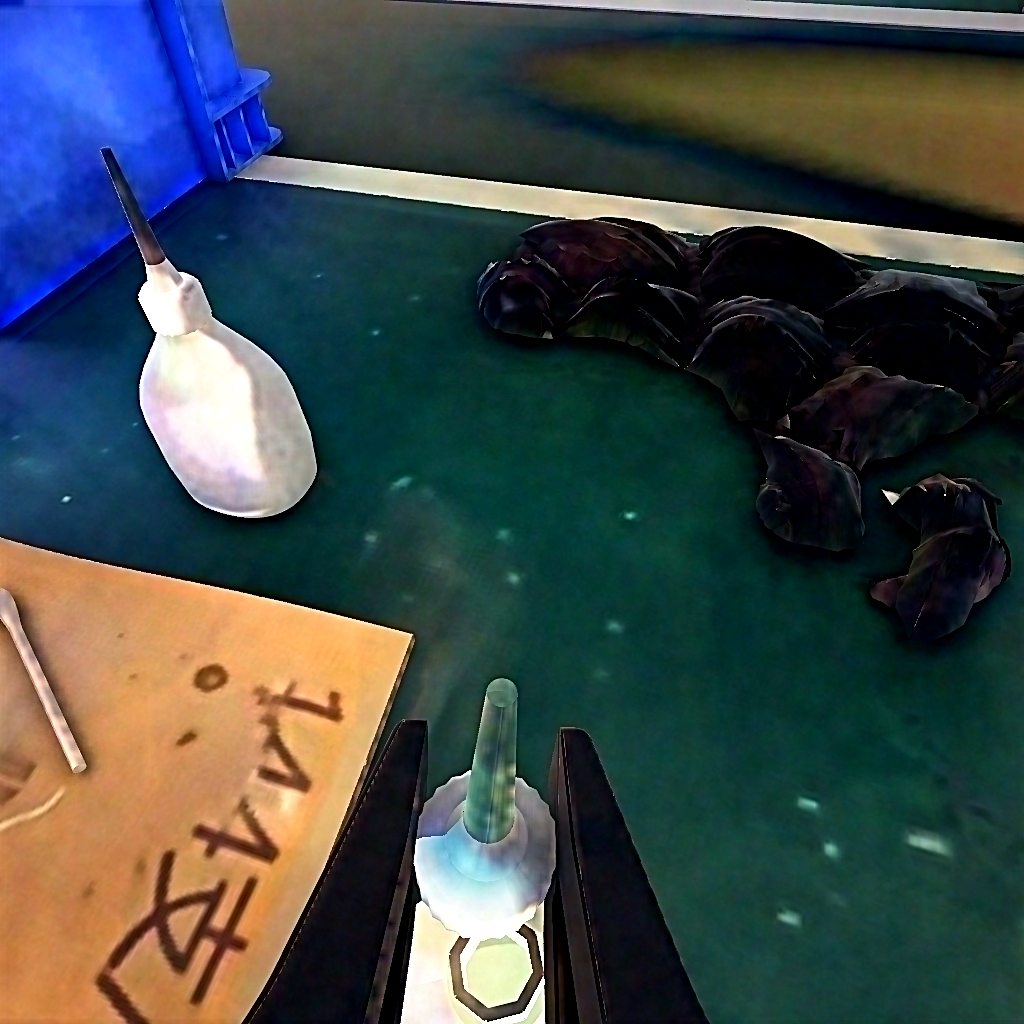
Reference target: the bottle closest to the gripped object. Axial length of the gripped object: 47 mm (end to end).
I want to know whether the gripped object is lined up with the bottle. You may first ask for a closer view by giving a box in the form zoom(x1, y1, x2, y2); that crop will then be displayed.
zoom(120, 564, 580, 1024)
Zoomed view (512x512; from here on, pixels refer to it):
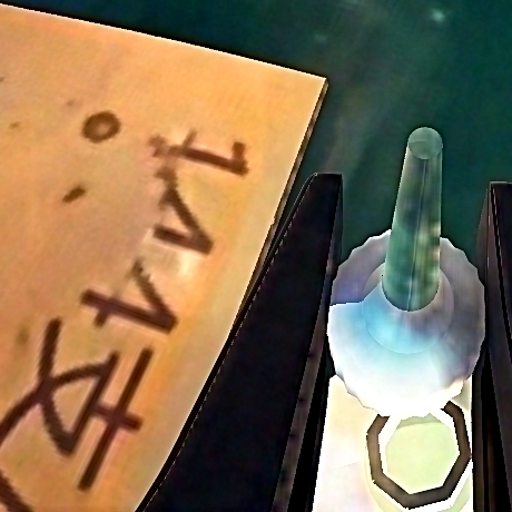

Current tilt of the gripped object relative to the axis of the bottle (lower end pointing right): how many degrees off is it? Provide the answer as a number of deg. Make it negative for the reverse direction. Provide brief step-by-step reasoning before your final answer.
Lower end at x=404, y=333
30 mm back along its center line: x=414, y=235
If it were straight, that would be at x=378, y=229
The difference has a component of 35.9 px right
At about 12.51 px/mm, that's 35.9 / 12.51 = 2.9 mm
Its rear end leans asin(2.9 / 30) = 6° that way, so its lower end points left
Answer: -6

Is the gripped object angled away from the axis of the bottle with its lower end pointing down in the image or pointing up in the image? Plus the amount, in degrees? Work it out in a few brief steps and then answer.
Lower end at x=404, y=333
30 mm back along its center line: x=414, y=235
If it were straight, that would be at x=378, y=229
The difference has a component of 5.3 px down in the image
At about 12.48 px/mm, that's 5.3 / 12.48 = 0.4 mm
Its rear end leans asin(0.4 / 30) = 1° that way, so its lower end points up in the image
Answer: 1 deg up

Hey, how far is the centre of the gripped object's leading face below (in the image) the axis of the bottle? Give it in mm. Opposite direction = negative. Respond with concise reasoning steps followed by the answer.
Lower end at x=404, y=333, bottle at x=418, y=445
Gap along the axis ≈ 14.4 mm
Pushed straight on, it lands at x=412, y=366
Its miss has a component of 78.6 px up in the image
Scale that way ≈ 9.57 px/mm
Offset = 78.6 / 9.57 = 8.2 mm
Answer: -8.2
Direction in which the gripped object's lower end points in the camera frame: [-0.06, 0.63, 0.77]
